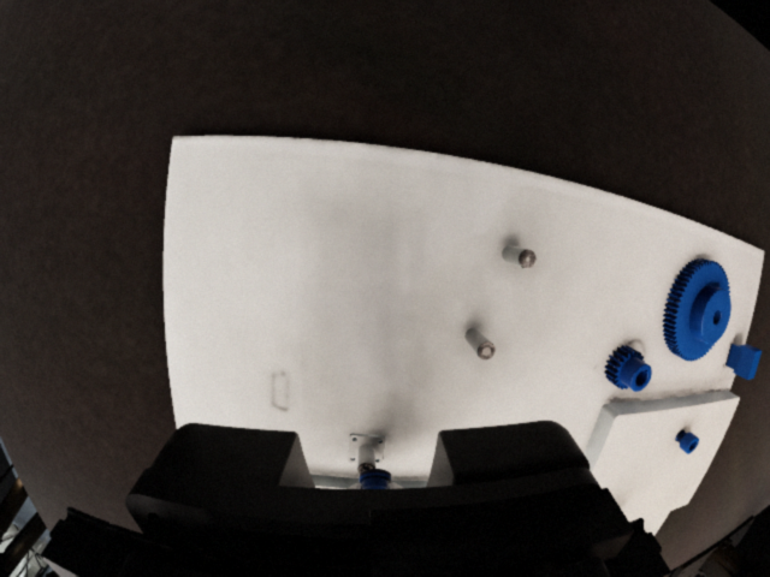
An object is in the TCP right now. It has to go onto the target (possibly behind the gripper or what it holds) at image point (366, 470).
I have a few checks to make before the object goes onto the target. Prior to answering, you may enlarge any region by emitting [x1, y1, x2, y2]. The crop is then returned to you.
[330, 420, 460, 550]
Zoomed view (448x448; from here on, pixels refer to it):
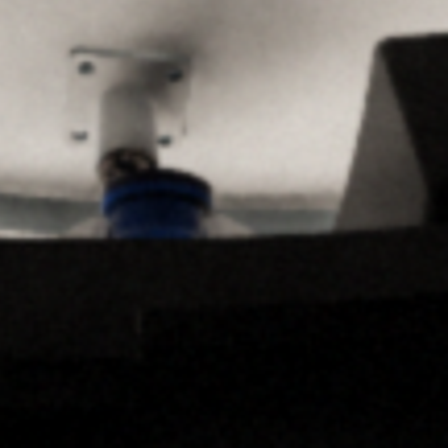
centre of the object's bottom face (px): (157, 189)
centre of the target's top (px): (128, 172)
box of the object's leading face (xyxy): [101, 166, 212, 211]
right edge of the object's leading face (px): (212, 188)
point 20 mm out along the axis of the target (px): (131, 275)
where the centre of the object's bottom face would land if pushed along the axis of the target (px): (156, 172)
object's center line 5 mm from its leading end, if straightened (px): (158, 214)
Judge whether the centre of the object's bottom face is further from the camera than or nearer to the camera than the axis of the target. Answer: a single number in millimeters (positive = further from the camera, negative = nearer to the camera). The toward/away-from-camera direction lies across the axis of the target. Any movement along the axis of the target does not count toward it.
0.2
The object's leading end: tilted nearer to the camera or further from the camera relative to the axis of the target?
nearer
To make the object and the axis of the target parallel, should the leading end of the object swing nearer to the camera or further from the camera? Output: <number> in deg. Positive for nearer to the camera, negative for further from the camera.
-23
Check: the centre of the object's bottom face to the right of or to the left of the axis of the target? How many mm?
right, 3.7 mm
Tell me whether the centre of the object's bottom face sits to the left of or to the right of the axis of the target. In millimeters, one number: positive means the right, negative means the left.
3.7
